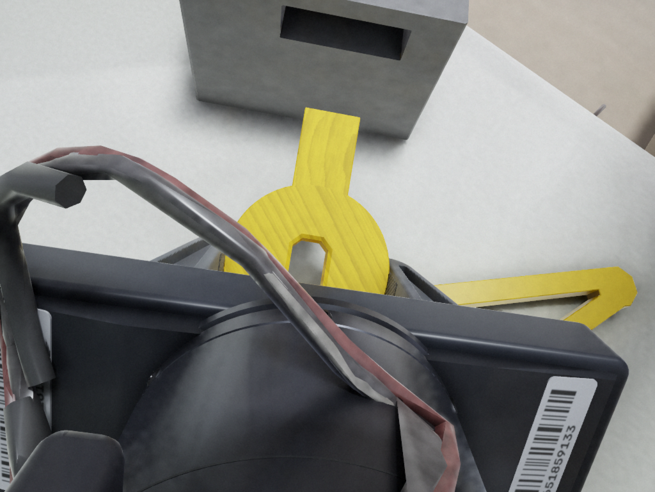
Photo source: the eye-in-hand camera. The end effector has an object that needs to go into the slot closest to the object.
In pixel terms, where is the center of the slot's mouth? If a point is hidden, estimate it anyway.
[343, 34]
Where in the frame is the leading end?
[331, 118]
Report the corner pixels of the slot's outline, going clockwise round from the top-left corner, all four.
[281, 4], [412, 30], [400, 60], [279, 37]
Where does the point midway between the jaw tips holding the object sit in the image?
[306, 261]
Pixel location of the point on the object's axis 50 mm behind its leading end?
[306, 267]
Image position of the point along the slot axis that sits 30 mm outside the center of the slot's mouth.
[333, 105]
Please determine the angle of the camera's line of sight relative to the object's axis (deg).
72.4°
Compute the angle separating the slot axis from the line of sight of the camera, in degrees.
48.1°
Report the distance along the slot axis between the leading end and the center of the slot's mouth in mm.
33.5 mm
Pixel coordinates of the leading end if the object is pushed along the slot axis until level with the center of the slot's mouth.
[342, 38]
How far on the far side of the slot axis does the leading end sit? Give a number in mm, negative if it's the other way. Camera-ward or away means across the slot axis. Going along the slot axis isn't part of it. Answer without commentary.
2.3
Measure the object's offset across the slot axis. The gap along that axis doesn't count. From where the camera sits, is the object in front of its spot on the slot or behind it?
behind
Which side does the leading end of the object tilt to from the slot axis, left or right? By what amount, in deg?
Right, 1.1°
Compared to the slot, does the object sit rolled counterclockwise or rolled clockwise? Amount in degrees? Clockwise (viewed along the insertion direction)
Counterclockwise, 0.2°
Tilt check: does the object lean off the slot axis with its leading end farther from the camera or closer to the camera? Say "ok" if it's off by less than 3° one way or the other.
Closer
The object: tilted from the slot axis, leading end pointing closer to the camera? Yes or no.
Yes
